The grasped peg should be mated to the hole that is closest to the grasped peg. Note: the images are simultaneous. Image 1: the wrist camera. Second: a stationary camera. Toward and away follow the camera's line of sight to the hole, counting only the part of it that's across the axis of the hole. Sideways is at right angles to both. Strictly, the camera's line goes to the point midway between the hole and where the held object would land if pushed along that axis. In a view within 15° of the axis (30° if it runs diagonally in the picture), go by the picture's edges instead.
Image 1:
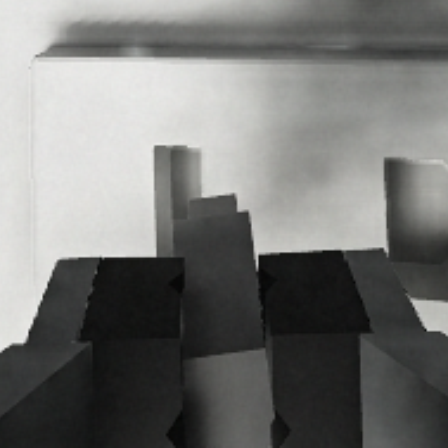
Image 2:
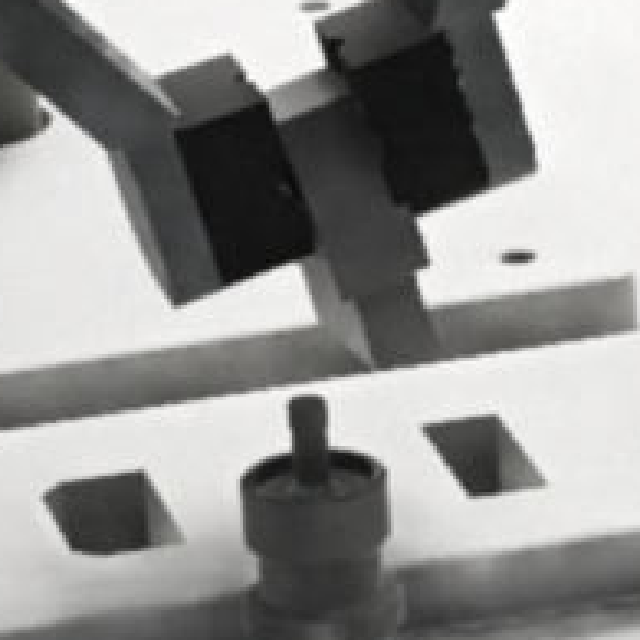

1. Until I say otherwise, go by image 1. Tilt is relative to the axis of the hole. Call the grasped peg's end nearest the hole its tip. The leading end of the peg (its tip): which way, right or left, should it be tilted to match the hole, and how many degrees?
Right, 11°
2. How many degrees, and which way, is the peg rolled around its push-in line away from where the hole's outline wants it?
6° counterclockwise.
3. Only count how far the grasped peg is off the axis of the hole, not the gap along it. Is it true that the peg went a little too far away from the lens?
No
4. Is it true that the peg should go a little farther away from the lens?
Yes
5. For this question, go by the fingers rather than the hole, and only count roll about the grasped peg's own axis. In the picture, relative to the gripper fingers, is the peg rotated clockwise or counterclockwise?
It's rotated counterclockwise.
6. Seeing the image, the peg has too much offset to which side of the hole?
The right
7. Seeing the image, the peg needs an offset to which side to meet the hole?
The left
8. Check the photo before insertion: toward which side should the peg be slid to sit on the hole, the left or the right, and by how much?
The left, 8.5 mm
